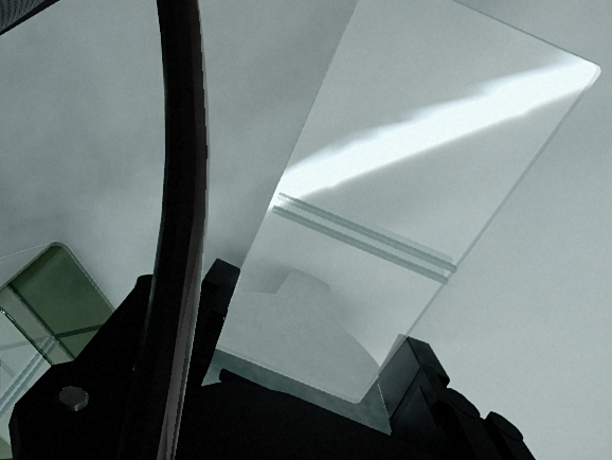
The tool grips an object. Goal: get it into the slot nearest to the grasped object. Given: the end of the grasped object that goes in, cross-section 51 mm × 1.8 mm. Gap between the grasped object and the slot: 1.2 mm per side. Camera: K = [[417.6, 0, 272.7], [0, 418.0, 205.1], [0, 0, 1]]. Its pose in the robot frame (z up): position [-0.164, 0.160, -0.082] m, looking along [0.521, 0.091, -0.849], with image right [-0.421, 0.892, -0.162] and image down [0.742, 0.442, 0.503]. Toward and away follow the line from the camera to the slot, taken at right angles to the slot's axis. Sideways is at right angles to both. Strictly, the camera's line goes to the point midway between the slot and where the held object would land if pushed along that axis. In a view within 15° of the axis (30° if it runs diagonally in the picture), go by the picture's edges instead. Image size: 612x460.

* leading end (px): (283, 373)
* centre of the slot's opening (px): (296, 407)
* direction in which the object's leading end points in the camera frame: [-0.36, 0.82, 0.44]
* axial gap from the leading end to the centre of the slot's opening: 7.2 mm
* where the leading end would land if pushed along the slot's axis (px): (273, 385)
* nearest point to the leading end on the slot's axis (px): (306, 396)

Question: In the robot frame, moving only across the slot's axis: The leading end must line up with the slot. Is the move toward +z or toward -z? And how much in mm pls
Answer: +z, 4.1 mm

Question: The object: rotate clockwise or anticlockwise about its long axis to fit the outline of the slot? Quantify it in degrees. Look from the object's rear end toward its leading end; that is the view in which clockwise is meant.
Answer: anticlockwise, 1°

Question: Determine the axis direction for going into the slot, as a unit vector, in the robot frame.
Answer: [1.00, 0.00, 0.00]

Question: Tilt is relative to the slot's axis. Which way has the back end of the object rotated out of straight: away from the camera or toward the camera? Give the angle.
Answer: Away from the camera, 3°

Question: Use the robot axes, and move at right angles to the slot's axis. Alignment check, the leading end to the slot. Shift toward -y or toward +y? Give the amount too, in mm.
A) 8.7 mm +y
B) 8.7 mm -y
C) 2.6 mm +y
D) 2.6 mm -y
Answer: A

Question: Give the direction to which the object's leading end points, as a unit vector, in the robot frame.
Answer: [0.99, 0.08, 0.10]
